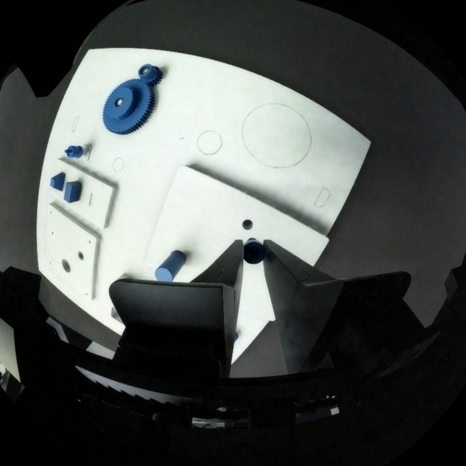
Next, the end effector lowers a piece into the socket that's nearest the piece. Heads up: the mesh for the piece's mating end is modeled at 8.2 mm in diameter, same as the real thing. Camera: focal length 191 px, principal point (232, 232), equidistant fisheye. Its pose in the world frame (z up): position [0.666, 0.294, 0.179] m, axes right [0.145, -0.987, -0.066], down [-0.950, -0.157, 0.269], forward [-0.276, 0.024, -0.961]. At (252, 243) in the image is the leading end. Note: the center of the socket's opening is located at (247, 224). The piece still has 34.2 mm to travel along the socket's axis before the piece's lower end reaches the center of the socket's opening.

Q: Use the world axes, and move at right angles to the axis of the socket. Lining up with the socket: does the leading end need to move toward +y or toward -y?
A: +y

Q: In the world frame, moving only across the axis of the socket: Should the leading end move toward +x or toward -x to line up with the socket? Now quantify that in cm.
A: +x, 0.5 cm

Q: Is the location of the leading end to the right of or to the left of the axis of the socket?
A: Right

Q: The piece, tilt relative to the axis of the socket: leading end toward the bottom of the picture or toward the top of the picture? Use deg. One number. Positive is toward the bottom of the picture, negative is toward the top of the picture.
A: 8.0

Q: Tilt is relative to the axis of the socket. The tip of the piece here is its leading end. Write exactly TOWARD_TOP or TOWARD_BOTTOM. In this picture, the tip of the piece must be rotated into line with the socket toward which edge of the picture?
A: TOWARD_TOP

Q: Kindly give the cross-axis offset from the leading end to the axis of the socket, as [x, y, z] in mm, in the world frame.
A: [4.8, 3.7, 0.0]

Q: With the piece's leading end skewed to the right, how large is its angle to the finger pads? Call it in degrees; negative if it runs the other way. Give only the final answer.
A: 3.7

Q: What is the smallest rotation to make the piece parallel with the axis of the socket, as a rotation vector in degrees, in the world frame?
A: [1, -8, 0]

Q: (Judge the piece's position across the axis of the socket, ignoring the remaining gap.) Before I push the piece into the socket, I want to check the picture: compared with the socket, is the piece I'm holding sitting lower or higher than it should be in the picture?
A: lower

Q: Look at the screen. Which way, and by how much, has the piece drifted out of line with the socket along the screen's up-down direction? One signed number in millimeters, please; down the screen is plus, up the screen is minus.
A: +5 mm

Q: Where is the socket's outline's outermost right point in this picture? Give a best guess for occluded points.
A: (253, 224)

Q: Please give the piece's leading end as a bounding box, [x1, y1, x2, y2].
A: [246, 237, 258, 249]

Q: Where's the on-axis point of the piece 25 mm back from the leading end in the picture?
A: (253, 251)

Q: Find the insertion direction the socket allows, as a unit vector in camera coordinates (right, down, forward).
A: [0.07, -0.27, 0.96]

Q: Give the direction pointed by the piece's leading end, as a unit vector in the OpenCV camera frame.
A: [0.07, -0.13, 0.99]

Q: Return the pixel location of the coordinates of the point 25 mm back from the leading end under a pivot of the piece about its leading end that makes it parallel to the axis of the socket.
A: (253, 257)

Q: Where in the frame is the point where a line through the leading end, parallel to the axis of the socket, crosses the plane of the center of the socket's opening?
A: (250, 230)
